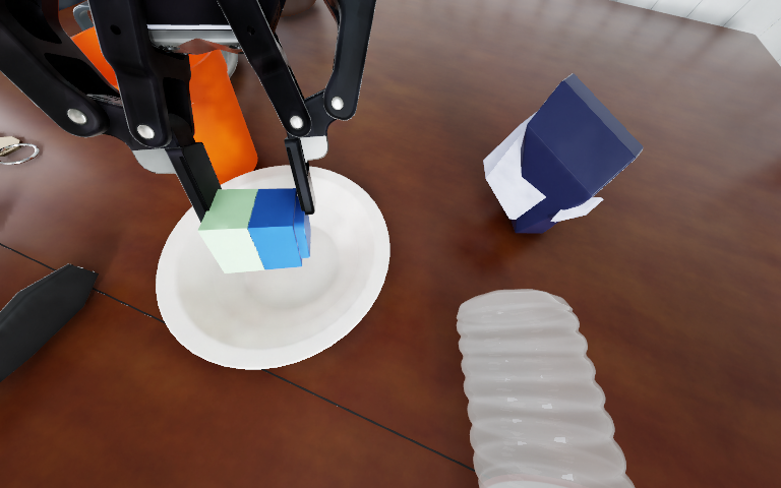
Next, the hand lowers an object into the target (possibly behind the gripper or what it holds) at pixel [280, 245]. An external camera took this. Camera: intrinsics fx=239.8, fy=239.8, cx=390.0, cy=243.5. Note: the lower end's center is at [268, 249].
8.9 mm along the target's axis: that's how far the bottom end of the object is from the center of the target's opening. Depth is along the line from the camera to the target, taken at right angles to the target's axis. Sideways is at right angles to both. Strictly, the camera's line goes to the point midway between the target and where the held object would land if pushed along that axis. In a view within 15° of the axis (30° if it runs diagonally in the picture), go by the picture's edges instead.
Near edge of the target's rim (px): [342, 320]
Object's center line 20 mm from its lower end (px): [259, 223]
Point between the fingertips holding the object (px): [266, 217]
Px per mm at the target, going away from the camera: 1.4
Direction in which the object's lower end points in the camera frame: [-0.12, 0.68, 0.72]
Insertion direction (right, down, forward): [-0.07, 0.45, 0.89]
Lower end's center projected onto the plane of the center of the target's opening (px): [274, 255]
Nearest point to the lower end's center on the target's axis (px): [275, 239]

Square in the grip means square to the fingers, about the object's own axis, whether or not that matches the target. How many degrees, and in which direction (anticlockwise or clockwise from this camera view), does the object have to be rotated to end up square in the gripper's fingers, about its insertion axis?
2°, anticlockwise

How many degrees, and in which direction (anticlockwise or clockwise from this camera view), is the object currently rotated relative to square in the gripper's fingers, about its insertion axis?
2°, clockwise

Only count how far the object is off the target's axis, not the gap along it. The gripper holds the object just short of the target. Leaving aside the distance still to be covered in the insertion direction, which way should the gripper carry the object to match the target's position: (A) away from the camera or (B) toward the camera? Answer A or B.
A

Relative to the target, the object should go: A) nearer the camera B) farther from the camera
B

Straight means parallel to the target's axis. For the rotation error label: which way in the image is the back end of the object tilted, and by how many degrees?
Right, 14°

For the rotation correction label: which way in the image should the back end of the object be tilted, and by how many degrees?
Left, 14°

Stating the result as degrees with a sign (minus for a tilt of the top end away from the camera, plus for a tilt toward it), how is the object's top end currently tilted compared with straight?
-10°

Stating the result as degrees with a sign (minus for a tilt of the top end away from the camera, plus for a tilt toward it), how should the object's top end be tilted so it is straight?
+10°

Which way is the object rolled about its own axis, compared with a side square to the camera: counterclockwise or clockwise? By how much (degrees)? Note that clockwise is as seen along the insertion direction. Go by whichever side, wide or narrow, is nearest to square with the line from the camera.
20° clockwise
